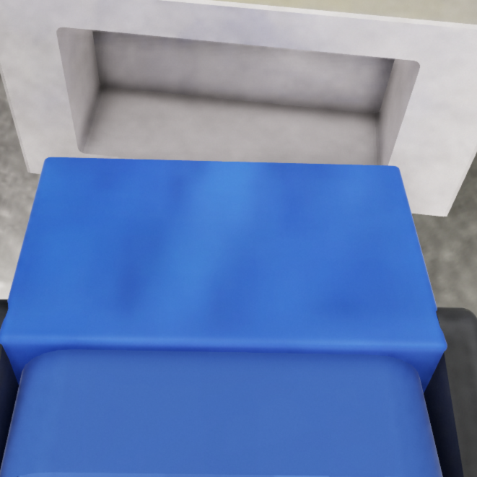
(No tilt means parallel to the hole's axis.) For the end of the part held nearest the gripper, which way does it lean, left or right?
right
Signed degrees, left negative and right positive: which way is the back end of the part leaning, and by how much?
+6.0°
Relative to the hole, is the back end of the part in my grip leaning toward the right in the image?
Yes
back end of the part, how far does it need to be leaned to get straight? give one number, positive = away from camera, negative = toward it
+7.1°
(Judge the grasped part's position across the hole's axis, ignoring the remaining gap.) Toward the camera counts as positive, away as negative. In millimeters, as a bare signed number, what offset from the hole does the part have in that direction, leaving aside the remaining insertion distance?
-11.0
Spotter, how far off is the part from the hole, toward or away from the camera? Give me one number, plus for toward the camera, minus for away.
-11.0 mm
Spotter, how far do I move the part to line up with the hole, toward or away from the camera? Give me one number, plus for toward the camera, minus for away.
+11.0 mm
